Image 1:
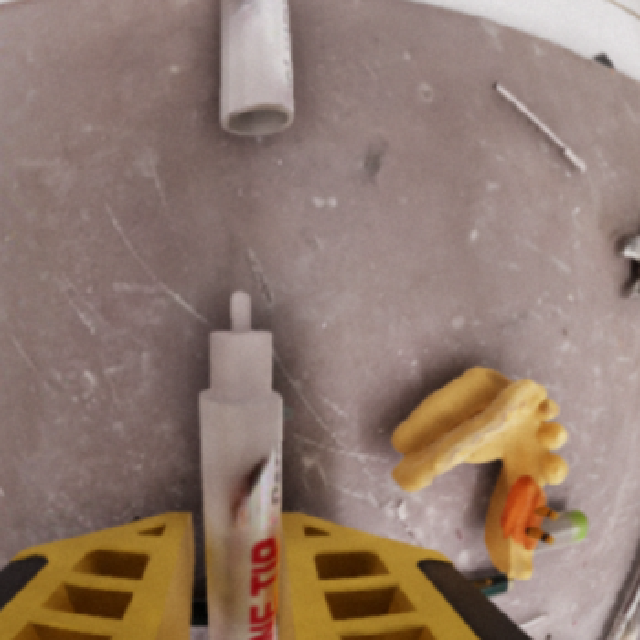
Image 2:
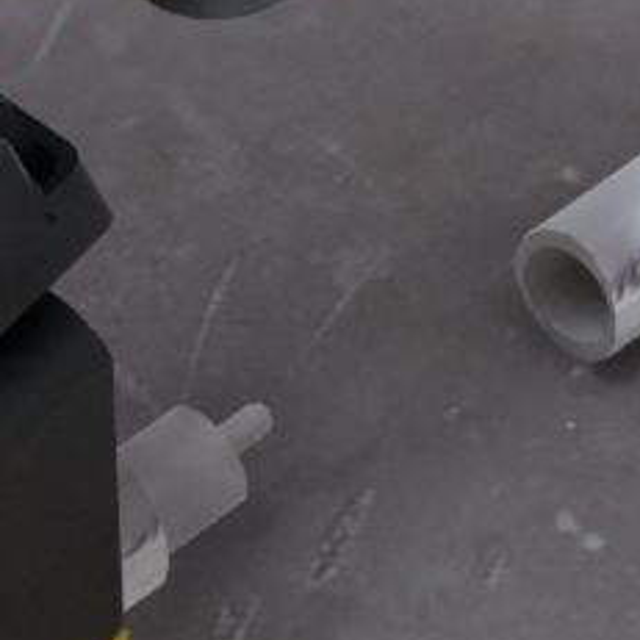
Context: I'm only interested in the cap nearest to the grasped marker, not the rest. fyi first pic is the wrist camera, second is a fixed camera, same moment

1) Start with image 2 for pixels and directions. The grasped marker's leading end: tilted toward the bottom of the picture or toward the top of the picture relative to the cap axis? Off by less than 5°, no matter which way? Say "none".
none
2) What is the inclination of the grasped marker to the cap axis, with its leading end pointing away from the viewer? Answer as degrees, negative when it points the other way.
0
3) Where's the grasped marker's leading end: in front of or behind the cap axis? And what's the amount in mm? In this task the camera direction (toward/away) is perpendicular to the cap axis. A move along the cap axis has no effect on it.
3.4 mm in front
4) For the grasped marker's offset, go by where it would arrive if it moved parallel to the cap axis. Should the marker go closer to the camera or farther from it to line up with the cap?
Farther
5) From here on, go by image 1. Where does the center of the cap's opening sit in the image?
[257, 121]
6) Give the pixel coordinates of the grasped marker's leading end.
[240, 290]
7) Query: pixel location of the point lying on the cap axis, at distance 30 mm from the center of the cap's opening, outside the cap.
[258, 264]
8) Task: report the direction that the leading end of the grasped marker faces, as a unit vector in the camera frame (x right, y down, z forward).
[-0.01, -1.00, -0.03]
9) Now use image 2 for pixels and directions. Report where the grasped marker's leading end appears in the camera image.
[267, 411]
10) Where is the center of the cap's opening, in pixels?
[566, 294]
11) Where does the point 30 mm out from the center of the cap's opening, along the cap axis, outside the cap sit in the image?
[340, 453]
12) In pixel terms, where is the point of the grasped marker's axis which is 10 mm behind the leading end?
[189, 467]
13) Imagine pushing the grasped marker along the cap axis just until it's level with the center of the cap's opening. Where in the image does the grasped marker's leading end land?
[536, 224]
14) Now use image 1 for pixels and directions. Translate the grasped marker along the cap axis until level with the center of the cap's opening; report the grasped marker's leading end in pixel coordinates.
[240, 106]
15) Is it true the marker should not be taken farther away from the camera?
No
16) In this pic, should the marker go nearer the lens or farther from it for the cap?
Farther
